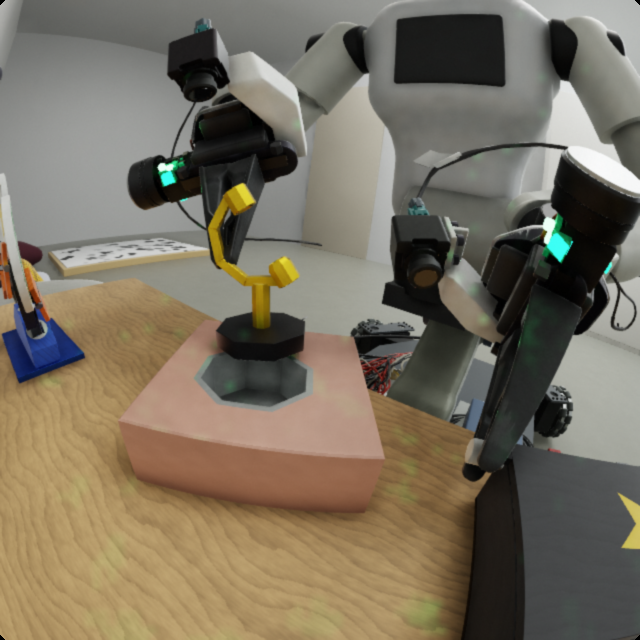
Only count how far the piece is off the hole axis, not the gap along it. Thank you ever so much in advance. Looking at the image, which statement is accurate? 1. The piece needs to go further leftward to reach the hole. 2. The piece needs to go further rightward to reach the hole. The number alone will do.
1

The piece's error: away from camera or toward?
Away from the camera.

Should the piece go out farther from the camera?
No

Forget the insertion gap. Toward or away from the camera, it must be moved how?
Toward the camera

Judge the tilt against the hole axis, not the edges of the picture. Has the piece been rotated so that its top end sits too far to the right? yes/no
no

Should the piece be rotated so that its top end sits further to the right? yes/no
yes
